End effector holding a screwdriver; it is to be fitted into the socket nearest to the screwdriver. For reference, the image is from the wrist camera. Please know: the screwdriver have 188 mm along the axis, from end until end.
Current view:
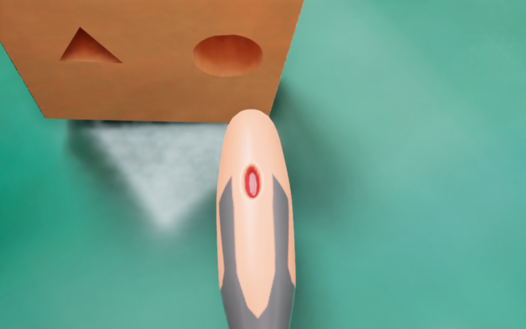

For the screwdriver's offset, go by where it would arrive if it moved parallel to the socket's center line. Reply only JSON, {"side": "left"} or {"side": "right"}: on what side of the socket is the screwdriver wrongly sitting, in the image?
{"side": "right"}
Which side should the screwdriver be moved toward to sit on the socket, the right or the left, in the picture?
left
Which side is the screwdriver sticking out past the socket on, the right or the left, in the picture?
right
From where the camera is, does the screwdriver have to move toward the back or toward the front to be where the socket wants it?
back
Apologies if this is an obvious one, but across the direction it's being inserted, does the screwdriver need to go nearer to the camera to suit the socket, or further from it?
further
